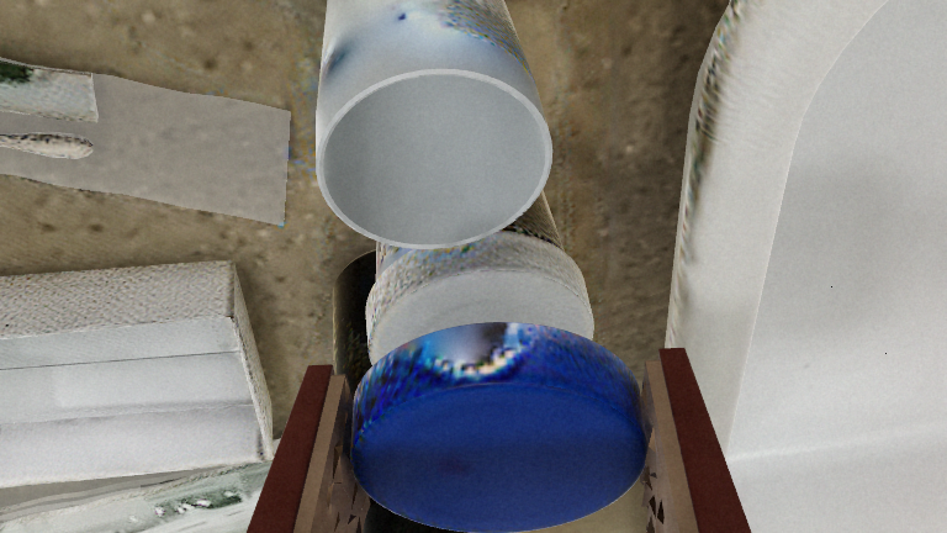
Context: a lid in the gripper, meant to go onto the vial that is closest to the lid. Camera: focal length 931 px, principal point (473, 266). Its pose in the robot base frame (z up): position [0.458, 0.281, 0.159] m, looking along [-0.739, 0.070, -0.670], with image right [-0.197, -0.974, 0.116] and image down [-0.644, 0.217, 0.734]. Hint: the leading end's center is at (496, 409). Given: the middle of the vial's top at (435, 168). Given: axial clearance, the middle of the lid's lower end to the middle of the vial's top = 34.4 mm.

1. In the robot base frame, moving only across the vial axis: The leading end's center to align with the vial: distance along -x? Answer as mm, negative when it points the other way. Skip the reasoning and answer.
-16
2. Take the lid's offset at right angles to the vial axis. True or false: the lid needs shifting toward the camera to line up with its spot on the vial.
True
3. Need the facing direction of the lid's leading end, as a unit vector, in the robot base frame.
[-0.01, -0.10, -0.99]
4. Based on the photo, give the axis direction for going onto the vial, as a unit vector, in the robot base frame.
[0.00, 0.00, -1.00]
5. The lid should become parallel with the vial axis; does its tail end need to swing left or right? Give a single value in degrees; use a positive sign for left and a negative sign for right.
-5.9
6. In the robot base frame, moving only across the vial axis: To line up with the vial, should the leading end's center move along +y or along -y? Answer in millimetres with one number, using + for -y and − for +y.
-2
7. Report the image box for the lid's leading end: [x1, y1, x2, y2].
[354, 319, 639, 479]
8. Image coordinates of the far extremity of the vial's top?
(448, 250)
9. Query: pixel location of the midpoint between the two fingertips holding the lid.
(499, 424)
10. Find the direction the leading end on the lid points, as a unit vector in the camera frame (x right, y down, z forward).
[-0.01, -0.74, 0.67]
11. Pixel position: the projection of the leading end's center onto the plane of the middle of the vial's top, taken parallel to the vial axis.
(469, 235)
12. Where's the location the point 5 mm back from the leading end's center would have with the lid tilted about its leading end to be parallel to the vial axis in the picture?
(501, 439)
